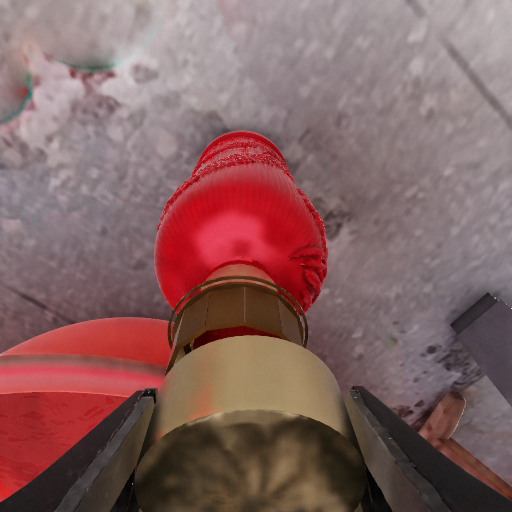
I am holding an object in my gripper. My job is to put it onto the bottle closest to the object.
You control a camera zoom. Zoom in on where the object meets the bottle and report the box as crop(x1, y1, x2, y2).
crop(100, 222, 390, 512)
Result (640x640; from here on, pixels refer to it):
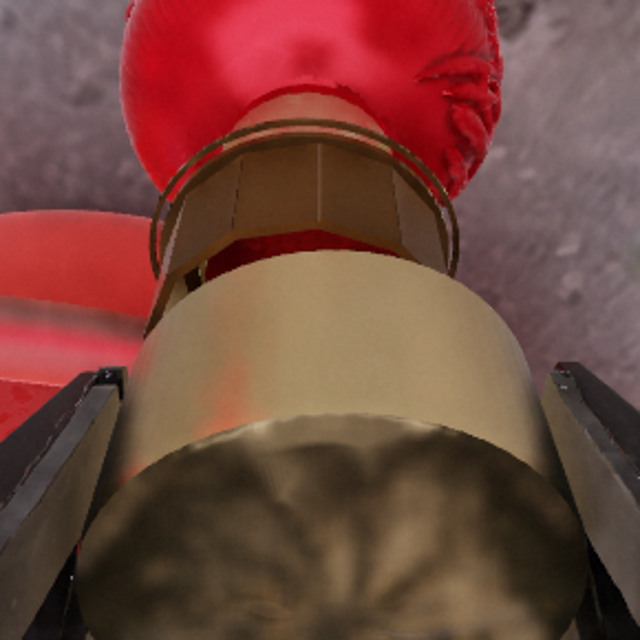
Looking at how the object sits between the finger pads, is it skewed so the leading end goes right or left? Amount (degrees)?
1 degree left
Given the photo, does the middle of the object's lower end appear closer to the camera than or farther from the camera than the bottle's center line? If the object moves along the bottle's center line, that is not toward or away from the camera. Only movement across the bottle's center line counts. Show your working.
Leading end at (330, 408), bottle at (304, 347)
Gap along the axis ≈ 12.2 mm
Pushed straight on, it lands at (329, 333)
Its miss has a component of 14.2 px closer to the camera
Scale that way ≈ 5.65 px/mm
Offset = 14.2 / 5.65 = 2.5 mm
Final answer: Closer
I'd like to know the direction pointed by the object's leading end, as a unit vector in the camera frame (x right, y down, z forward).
[-0.03, -0.44, 0.90]
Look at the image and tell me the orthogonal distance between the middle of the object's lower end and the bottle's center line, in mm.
4.2
